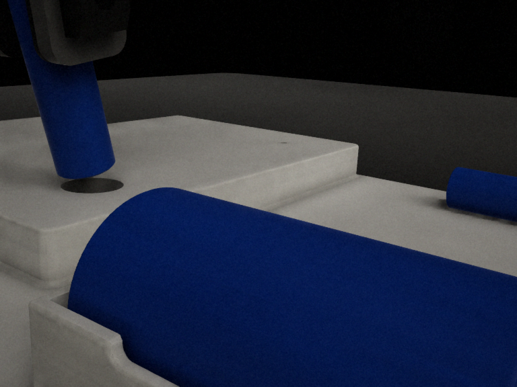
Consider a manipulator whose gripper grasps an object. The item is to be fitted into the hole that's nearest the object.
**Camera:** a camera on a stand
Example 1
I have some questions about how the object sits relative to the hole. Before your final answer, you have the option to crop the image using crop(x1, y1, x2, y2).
crop(10, 50, 190, 230)
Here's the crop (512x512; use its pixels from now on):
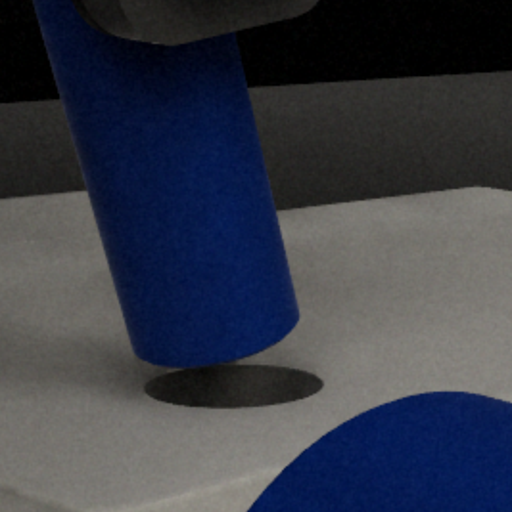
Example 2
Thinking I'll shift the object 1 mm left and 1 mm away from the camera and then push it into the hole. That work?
Not yet. That move goes the wrong way. Swing the object's back end 11° right and 10° away from the camera, pivoting on its bottom. Move the object 1 mm right and 1 mm away from the camera. Then push it straight in.
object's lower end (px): (218, 333)
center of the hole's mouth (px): (234, 384)
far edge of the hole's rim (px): (233, 363)
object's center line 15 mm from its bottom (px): (180, 189)
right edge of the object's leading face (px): (301, 317)
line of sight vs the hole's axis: 75°
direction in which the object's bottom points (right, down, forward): [0.10, 0.88, 0.46]
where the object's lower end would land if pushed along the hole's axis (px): (219, 386)
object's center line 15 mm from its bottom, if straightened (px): (212, 180)
